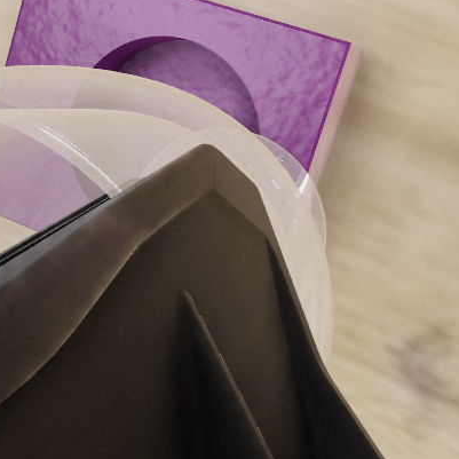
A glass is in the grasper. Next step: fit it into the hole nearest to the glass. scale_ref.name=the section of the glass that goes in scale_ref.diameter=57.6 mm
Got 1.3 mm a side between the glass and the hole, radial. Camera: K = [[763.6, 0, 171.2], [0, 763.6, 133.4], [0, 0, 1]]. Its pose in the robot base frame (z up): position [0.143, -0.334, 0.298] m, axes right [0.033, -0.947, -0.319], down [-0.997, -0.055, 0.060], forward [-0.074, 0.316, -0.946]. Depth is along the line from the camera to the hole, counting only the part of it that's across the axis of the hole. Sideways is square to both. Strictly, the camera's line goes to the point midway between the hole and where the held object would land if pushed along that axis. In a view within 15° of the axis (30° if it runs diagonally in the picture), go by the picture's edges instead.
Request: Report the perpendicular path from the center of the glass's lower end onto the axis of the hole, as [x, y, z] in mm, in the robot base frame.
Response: [24.5, 21.6, 0.0]
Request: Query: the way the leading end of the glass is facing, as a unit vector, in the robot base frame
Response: [-0.01, -0.02, -1.00]
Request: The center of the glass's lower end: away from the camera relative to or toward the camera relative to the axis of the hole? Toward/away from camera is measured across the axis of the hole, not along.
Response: Toward
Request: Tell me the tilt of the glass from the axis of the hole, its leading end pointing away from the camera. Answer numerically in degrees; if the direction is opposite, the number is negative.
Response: -1
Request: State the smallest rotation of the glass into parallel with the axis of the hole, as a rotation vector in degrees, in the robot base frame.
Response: [1, -1, 0]
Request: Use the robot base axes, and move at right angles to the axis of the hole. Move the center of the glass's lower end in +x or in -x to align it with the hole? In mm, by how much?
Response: 24.5 mm +x
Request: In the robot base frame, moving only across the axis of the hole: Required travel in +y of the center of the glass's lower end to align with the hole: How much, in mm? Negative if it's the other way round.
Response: 21.6
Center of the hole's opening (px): (159, 138)
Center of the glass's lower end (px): (226, 228)
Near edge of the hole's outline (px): (251, 98)
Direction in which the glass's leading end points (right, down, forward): [0.34, -0.05, 0.94]
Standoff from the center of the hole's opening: 1.8 mm
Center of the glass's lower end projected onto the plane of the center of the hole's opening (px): (227, 227)
